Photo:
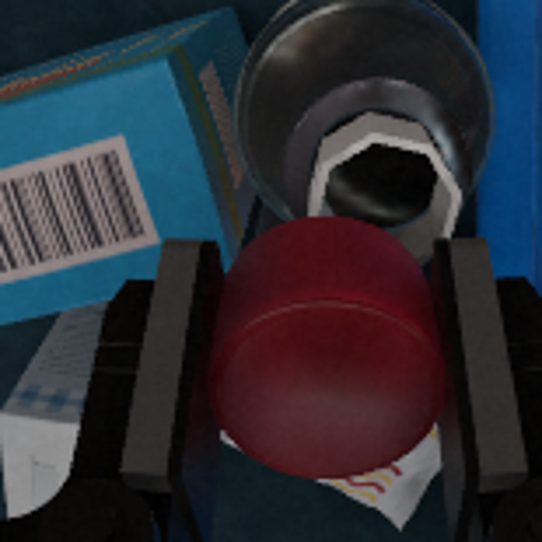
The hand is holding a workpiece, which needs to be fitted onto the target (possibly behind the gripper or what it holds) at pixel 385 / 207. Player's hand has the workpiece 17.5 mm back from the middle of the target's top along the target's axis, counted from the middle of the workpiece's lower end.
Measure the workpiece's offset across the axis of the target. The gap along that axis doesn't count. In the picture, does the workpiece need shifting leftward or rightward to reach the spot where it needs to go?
It needs shifting rightward.

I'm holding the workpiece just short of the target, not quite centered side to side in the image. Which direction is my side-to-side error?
Leftward.

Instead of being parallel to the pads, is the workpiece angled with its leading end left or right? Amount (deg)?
left, 1.4°

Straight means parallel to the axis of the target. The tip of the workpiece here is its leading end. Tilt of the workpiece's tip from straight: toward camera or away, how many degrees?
Toward, 9.3°

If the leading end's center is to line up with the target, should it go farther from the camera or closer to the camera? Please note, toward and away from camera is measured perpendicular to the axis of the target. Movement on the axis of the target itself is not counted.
closer

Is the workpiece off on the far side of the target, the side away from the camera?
Yes

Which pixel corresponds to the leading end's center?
(326, 308)

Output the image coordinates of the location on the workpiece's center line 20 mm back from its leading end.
(327, 394)

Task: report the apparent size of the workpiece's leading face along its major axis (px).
209 px

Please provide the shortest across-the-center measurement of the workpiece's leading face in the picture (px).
175 px

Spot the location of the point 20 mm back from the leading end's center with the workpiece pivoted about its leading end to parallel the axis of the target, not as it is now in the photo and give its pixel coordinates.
(327, 371)

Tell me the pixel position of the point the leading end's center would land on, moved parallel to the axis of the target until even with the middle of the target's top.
(325, 266)
